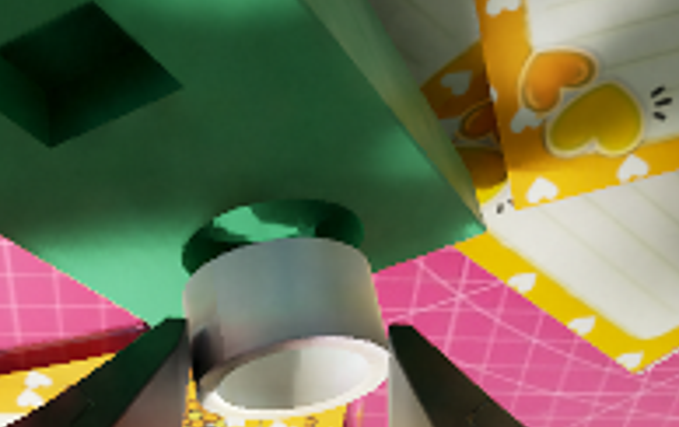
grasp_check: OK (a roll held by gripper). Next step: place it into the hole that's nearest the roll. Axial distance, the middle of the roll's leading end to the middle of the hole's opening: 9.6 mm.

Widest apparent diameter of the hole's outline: 186 px
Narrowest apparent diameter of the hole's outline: 87 px
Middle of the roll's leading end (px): x=276, y=285
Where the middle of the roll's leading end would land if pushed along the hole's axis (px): x=267, y=240

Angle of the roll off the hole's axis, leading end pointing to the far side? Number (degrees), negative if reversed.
1
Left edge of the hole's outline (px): x=181, y=264

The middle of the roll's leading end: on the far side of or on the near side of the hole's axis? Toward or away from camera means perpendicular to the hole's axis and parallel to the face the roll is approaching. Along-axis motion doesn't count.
Near side
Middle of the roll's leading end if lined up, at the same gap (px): x=281, y=292
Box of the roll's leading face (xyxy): [182, 237, 369, 327]
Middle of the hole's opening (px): x=272, y=247
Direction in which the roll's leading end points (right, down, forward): [-0.13, -0.82, 0.55]
